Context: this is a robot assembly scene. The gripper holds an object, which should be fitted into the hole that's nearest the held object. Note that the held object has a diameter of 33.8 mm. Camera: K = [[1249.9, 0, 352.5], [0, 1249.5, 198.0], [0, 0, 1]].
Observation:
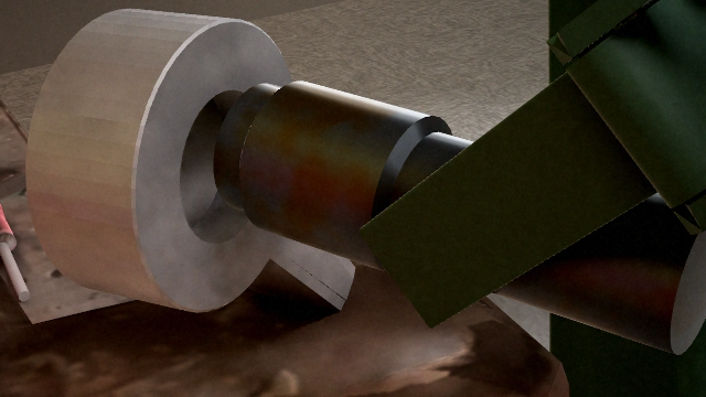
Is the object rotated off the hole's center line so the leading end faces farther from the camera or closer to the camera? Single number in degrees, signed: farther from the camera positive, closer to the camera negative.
3
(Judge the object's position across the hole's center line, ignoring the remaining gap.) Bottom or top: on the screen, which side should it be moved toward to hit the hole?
bottom
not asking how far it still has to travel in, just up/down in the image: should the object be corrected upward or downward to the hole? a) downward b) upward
a
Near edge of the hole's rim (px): (181, 161)
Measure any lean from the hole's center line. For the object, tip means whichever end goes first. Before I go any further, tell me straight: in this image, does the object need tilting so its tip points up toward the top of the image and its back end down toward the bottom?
No
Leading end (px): (247, 144)
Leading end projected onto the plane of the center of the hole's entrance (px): (237, 142)
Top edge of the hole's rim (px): (237, 90)
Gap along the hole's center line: 3 mm
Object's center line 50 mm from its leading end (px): (440, 203)
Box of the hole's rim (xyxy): [179, 90, 267, 244]
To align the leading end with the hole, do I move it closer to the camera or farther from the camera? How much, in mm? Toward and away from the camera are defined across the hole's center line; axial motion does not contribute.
Closer, 3 mm
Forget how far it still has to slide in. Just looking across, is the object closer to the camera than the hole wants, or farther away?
farther away
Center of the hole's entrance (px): (225, 167)
